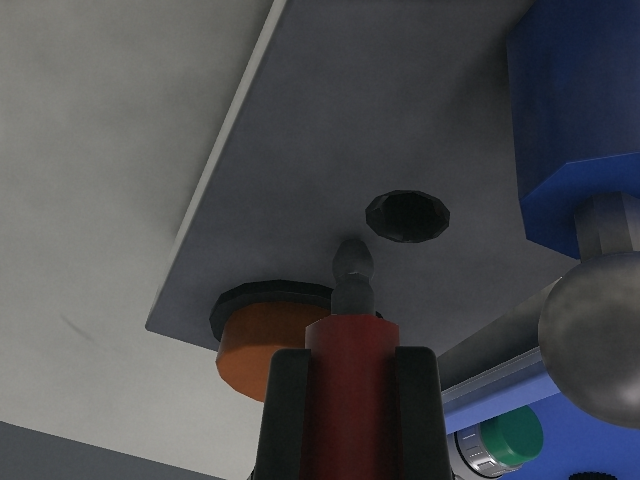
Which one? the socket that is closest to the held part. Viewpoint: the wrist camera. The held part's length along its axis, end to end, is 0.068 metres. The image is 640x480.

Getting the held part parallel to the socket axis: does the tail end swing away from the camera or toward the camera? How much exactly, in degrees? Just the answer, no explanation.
5.3° toward
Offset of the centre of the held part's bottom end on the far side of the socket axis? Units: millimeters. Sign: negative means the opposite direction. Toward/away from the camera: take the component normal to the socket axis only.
8.3
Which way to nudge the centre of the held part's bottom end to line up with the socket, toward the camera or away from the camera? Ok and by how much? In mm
8.3 mm toward
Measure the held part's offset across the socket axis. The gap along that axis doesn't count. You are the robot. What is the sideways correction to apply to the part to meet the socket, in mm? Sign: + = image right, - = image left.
+9.5 mm
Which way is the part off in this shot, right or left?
It's off to the left.
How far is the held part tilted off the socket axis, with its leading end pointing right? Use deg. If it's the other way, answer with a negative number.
-6.1
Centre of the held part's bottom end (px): (353, 244)
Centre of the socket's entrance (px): (407, 217)
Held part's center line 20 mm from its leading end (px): (353, 342)
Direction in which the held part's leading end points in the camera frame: [0.03, -0.85, 0.52]
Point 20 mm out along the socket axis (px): (401, 314)
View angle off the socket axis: 50.9°
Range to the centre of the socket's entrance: 11.0 cm
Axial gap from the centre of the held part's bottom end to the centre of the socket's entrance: 1.1 mm
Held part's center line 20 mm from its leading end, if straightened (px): (341, 337)
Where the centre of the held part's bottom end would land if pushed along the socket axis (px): (353, 240)
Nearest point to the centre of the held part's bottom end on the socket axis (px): (406, 222)
